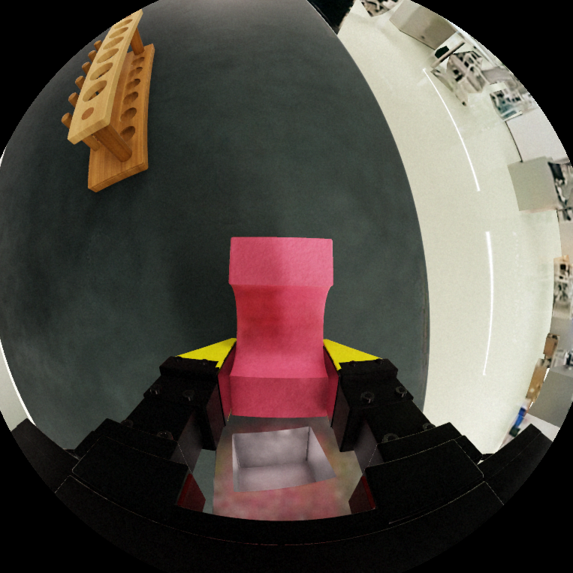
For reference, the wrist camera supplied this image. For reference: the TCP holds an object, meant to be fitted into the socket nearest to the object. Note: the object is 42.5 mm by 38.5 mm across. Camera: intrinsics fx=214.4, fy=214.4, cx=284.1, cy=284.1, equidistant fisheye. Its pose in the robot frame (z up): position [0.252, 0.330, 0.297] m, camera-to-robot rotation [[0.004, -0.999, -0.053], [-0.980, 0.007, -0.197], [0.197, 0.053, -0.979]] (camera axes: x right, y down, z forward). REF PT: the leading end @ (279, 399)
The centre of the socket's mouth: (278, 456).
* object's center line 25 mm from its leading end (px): (279, 353)
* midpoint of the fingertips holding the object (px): (278, 359)
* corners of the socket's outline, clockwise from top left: (232, 433), (310, 426), (337, 476), (233, 491)
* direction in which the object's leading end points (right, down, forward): [-0.02, 1.00, -0.07]
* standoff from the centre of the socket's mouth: 25 mm
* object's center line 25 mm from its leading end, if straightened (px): (278, 355)
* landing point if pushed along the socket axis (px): (279, 432)
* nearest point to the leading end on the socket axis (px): (278, 421)

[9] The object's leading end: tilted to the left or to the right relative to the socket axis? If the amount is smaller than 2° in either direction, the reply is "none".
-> none

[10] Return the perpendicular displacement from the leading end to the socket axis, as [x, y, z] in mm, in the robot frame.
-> [0.0, 3.9, 18.7]

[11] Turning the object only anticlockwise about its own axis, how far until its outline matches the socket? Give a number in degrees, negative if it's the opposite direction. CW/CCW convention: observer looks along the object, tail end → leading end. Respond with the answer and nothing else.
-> 10

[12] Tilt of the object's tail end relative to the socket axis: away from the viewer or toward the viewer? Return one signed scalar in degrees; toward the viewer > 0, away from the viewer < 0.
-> -7

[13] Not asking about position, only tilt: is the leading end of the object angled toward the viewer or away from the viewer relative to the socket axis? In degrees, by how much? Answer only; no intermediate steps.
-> 7° toward

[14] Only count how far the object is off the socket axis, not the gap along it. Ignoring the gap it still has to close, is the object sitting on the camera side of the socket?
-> No

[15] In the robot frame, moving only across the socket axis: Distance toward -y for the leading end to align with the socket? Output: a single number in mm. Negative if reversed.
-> -4

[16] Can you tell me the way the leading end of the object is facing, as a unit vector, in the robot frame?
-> [-0.99, 0.04, 0.12]

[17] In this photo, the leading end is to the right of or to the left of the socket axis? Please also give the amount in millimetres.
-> 1 mm right

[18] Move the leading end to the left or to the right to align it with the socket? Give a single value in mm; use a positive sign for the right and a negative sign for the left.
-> -1

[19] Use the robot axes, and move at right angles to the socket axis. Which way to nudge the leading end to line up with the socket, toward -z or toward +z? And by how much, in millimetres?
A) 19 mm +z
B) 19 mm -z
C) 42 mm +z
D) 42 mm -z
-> A
